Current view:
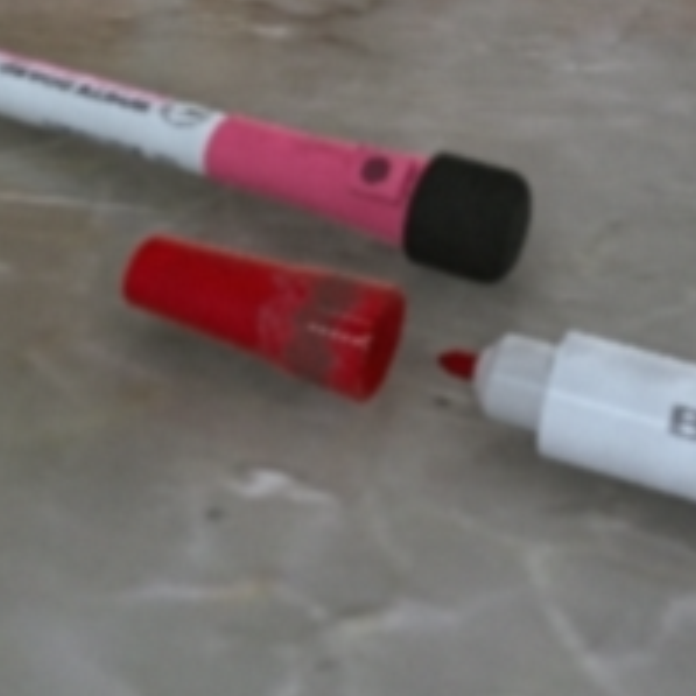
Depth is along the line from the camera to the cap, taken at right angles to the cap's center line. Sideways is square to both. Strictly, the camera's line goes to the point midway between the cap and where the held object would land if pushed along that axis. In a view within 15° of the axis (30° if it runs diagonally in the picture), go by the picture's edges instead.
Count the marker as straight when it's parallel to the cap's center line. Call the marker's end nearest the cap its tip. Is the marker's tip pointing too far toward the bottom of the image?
Yes
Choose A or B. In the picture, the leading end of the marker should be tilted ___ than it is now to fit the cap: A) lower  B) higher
B
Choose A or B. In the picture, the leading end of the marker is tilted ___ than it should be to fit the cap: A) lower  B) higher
A
